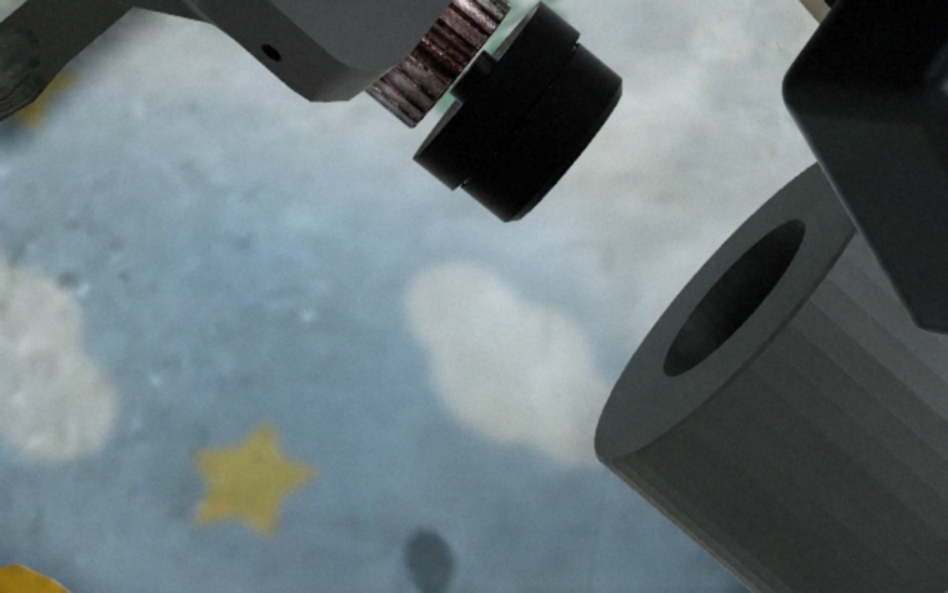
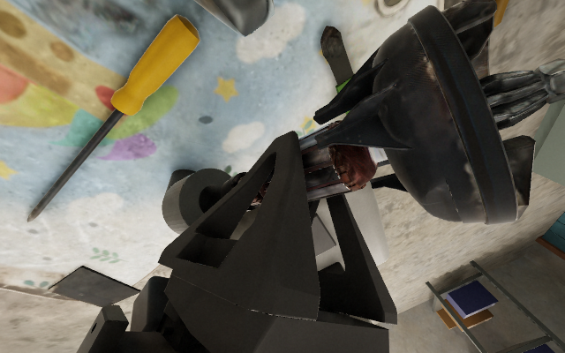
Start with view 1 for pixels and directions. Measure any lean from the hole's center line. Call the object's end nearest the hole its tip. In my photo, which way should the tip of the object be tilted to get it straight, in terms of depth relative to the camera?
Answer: Away from the camera

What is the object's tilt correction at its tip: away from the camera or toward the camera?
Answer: The tip needs 2.5° away from the camera.

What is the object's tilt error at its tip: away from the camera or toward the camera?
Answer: The tip is off by 2.5° toward the camera.

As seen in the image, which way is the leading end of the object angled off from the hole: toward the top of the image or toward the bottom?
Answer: top

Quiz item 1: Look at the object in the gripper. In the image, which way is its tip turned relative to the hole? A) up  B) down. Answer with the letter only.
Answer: A

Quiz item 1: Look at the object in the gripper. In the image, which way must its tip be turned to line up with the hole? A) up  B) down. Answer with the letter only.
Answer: B
